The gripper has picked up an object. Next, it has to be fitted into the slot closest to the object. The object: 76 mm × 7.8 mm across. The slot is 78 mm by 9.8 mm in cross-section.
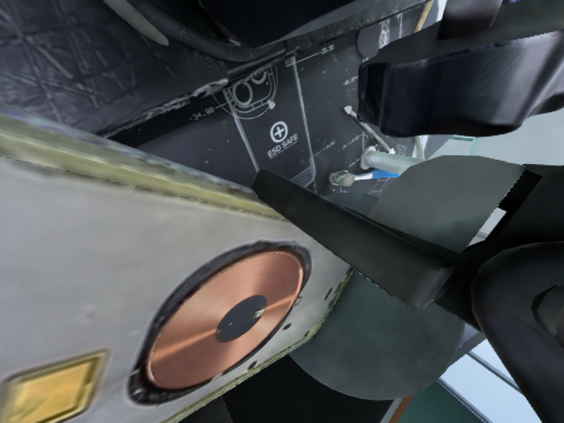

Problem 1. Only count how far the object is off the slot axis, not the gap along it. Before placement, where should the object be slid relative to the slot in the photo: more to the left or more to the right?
It should be slid more to the left.
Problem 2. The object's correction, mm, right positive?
-2.0 mm
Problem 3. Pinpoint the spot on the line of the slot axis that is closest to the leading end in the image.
[336, 284]
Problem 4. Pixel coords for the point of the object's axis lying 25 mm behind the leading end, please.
[319, 289]
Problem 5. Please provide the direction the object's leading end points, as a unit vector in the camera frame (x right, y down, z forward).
[0.65, 0.17, 0.74]
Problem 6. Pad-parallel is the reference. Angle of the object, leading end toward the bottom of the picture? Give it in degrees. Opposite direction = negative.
0
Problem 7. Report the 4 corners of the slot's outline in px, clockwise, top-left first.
[361, 226], [377, 234], [314, 340], [301, 328]
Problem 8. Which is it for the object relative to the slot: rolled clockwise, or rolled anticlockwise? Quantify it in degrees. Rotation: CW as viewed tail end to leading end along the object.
Clockwise, 1 degree
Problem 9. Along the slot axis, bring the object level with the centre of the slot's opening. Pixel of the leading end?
[340, 283]
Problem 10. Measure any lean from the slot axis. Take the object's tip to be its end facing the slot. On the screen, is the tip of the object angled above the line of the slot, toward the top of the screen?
No
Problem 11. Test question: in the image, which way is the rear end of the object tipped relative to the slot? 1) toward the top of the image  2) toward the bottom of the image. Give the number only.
1
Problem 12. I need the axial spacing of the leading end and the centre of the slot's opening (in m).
0.0027 m
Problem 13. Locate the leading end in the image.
[339, 283]
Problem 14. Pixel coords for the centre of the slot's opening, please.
[337, 283]
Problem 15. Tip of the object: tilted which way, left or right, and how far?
12° to the right
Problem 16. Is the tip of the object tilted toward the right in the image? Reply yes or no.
yes
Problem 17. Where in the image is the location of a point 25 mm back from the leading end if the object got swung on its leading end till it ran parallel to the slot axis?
[329, 292]
